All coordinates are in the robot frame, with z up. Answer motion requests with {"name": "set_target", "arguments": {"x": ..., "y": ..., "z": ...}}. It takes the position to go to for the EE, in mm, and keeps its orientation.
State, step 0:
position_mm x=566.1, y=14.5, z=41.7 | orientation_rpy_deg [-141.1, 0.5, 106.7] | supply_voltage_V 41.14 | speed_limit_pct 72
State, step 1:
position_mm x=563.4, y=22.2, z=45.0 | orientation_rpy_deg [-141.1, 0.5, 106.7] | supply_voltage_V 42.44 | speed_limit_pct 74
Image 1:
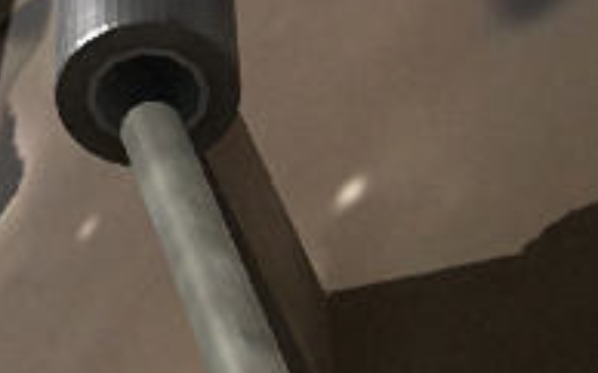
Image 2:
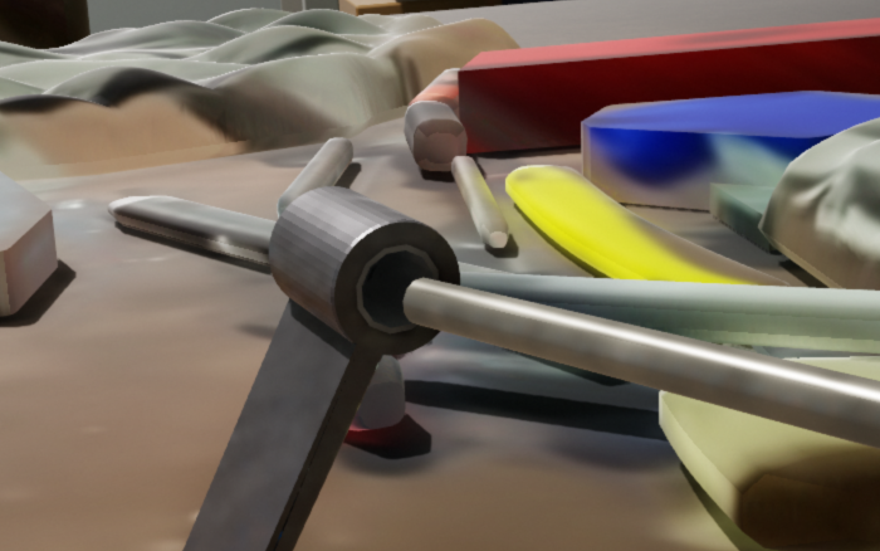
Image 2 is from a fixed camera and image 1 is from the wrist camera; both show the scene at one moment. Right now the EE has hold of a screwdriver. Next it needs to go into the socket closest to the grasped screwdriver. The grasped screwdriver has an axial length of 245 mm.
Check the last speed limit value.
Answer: 74%
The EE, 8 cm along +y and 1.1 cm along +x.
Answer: {"name": "set_target", "arguments": {"x": 574.4, "y": 102.2, "z": 45.0}}
